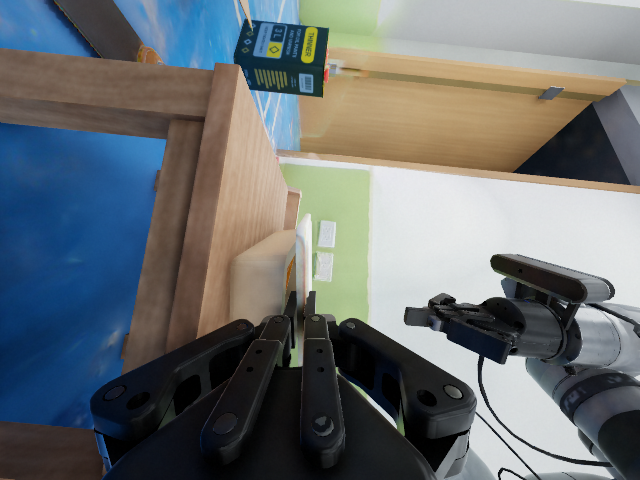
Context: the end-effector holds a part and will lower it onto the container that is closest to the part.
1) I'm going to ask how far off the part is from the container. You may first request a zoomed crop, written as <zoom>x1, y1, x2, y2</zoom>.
<zoom>110, 90, 500, 480</zoom>
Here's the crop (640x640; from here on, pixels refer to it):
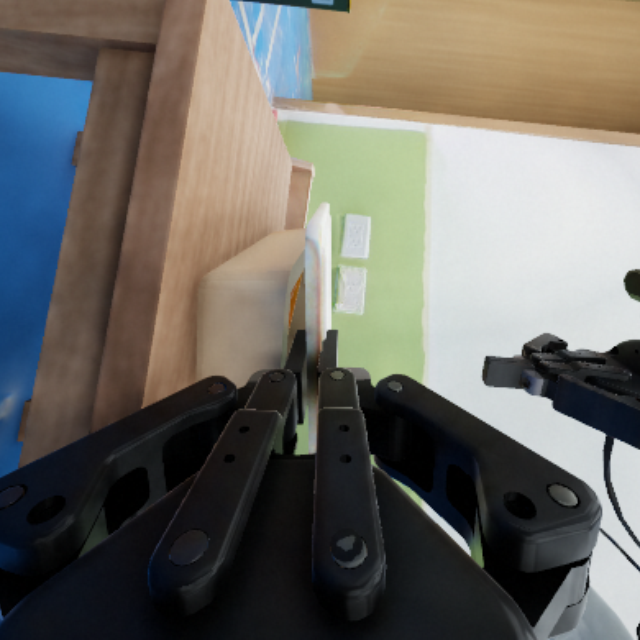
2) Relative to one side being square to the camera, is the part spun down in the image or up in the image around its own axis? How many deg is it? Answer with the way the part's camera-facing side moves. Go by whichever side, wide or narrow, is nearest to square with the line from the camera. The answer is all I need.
Down, 20°
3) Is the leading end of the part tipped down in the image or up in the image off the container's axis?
Down
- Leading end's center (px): (318, 301)
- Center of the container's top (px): (303, 321)
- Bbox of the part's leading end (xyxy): [303, 201, 323, 503]
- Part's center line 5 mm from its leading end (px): (325, 301)
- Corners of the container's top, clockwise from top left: (321, 224), (310, 341), (270, 510), (287, 273)
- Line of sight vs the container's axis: 85°
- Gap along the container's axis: 8.9 mm
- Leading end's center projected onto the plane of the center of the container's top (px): (304, 300)
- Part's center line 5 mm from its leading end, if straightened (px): (325, 302)
